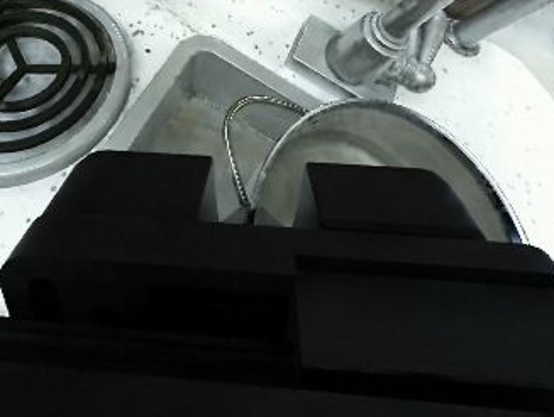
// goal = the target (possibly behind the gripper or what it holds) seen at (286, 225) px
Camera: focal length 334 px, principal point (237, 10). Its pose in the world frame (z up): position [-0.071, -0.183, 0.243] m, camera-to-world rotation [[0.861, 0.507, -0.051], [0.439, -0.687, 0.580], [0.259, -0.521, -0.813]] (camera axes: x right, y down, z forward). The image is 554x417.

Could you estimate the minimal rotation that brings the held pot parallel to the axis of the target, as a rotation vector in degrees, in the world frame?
[-2, 4, 0]

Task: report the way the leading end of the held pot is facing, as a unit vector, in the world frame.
[0.07, 0.03, -1.00]

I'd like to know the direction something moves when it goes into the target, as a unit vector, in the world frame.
[0.00, 0.00, -1.00]

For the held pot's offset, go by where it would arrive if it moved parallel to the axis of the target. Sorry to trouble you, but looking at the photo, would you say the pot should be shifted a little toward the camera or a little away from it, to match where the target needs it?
toward

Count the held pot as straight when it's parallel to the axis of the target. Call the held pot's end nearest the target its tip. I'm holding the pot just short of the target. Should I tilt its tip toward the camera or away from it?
Toward the camera.

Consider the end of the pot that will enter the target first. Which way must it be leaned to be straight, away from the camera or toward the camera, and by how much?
Toward the camera, 4°

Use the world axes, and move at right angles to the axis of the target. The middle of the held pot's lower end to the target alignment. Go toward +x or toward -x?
-x
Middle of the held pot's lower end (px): (335, 245)
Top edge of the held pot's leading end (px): (326, 146)
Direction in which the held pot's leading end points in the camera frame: [-0.18, 0.53, 0.83]
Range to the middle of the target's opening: 26.0 cm
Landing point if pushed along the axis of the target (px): (309, 242)
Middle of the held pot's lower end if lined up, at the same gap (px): (308, 225)
